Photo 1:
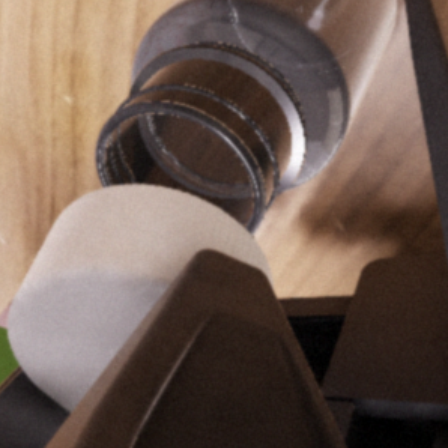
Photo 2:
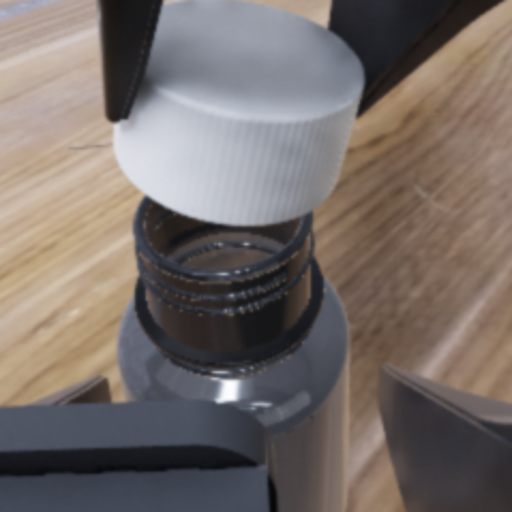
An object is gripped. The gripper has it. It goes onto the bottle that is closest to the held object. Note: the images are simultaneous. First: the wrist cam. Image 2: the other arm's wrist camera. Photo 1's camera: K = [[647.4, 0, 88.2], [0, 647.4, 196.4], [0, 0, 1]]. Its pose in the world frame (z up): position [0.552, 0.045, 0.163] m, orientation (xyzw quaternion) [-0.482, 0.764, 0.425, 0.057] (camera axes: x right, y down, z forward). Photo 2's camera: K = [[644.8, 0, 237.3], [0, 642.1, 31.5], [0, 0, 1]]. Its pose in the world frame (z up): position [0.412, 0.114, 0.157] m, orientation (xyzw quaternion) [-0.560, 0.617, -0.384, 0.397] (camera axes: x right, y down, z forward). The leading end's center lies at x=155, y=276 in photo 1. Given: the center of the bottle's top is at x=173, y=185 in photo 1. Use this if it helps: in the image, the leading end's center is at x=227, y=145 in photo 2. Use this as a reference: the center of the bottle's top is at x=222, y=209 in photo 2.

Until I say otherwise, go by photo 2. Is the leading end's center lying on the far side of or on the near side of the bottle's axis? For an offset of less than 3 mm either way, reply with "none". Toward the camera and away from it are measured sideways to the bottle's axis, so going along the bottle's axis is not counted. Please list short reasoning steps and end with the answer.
Photo 2: leading end at x=227, y=145, bottle at x=222, y=209
Photo 1: leading end at x=155, y=276, bottle at x=173, y=185
Let g be the gap along the axis, d the offset away from photo 2's camera, and s the offset to the right in photo 2
s ≈ 1.8 mm
In photo 2 it looks 10.1 mm out along the axis: 0.78 g + 0.62 d - 0.01 s = 10.1
In photo 1 it looks 13.7 mm out along the axis: 0.71 g - 0.36 d - 0.6 s = 13.7
Solving: g = 17.8 mm, d = -6.0 mm
Answer: near side
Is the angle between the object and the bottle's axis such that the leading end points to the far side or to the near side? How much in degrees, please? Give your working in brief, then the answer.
Leading end at x=227, y=145
10 mm back along its center line: x=237, y=94
If it were straight, that would be at x=223, y=92
The difference has a component of 2.2 px to the near side
At about 3.0 px/mm, that's 2.2 / 3.0 = 0.7 mm
Its tail end leans asin(0.7 / 10) = 4° that way, so its leading end points to the far side
Answer: far side, 4°
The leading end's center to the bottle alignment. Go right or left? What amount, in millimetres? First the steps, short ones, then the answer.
Leading end at x=227, y=145, bottle at x=222, y=209
Gap along the axis ≈ 17.8 mm
Pushed straight on, it lands at x=234, y=231
Its miss has a component of 10.2 px right
Scale that way ≈ 5.56 px/mm
Offset = 10.2 / 5.56 = 1.8 mm
Answer: left, 1.8 mm
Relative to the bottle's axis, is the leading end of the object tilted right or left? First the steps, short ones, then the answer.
Leading end at x=227, y=145
10 mm back along its center line: x=237, y=94
If it were straight, that would be at x=223, y=92
The difference has a component of 13.2 px right
At about 6.31 px/mm, that's 13.2 / 6.31 = 2.1 mm
Its tail end leans asin(2.1 / 10) = 12° that way, so its leading end points left
Answer: left
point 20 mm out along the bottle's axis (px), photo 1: x=121, y=258
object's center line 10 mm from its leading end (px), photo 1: x=140, y=321
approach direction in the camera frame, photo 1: [0.50, -0.59, 0.63]
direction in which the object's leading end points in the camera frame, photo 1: [0.30, -0.60, 0.74]
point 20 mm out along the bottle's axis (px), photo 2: x=214, y=115
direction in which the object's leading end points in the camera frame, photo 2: [-0.15, 0.89, 0.44]
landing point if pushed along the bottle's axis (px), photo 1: x=198, y=210
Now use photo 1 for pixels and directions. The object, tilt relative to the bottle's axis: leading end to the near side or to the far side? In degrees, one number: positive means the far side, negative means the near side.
+8
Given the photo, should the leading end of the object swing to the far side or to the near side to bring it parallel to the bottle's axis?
near side
